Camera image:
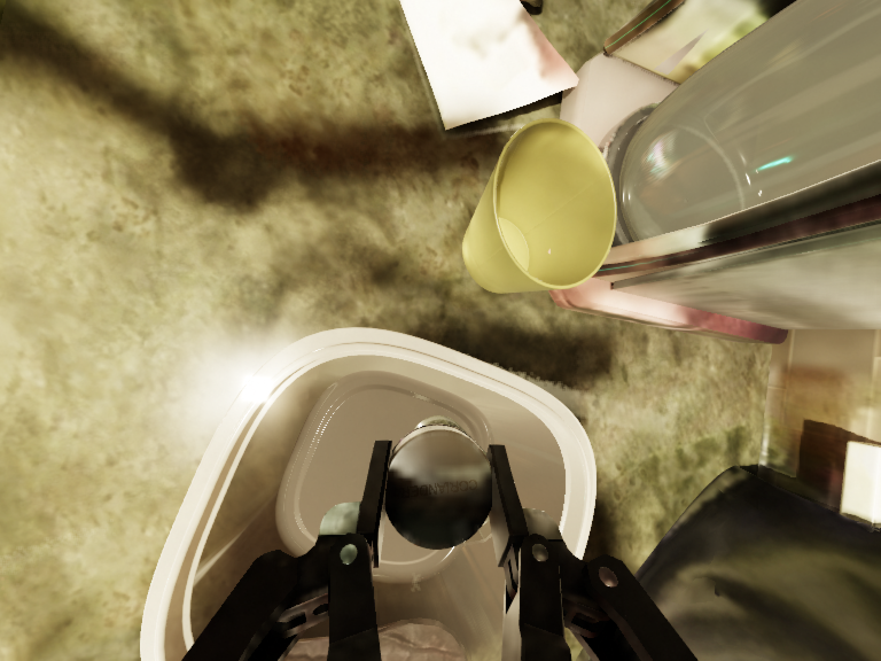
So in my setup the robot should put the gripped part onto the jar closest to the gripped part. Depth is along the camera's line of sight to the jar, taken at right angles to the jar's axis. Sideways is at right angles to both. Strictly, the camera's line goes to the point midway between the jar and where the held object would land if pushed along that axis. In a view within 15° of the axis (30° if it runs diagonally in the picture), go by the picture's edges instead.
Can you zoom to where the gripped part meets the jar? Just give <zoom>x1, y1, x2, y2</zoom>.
<zoom>310, 350, 550, 590</zoom>
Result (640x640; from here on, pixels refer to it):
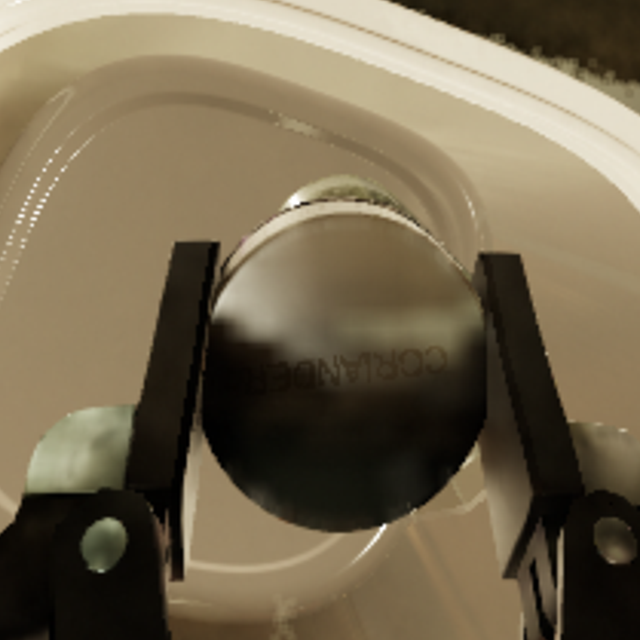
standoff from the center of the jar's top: 8 mm
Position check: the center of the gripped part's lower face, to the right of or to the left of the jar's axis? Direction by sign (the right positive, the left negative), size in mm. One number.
-9
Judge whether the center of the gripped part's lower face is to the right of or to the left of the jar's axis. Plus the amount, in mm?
left, 9 mm
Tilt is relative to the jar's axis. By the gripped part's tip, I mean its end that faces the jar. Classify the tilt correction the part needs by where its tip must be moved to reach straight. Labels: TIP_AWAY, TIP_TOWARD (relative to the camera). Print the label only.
TIP_TOWARD
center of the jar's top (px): (437, 412)
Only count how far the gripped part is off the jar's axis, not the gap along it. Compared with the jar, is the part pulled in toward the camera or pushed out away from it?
Pulled in
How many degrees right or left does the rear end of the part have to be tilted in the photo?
2.6° right.
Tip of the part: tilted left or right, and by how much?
Right by 2.6°
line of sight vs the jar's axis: 33.8°
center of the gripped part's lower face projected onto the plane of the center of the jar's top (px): (329, 319)
